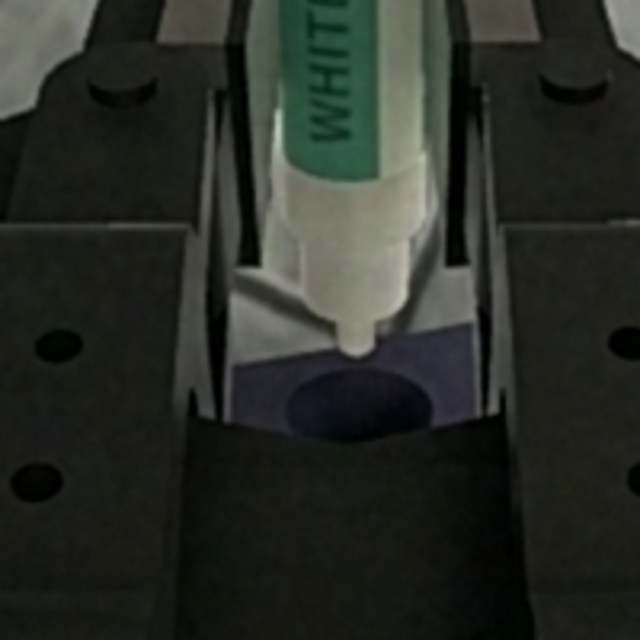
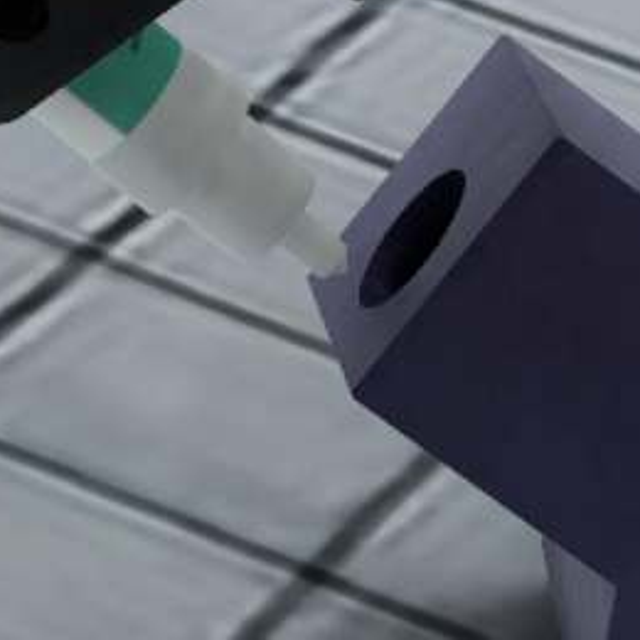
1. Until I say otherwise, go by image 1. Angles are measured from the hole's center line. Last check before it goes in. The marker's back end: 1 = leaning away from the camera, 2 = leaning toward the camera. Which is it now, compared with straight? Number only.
2

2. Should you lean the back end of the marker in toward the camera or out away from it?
away

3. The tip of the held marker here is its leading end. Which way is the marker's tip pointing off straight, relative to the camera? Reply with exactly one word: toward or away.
away

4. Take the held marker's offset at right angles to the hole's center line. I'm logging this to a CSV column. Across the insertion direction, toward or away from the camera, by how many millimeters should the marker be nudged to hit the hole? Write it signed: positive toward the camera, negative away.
6.9
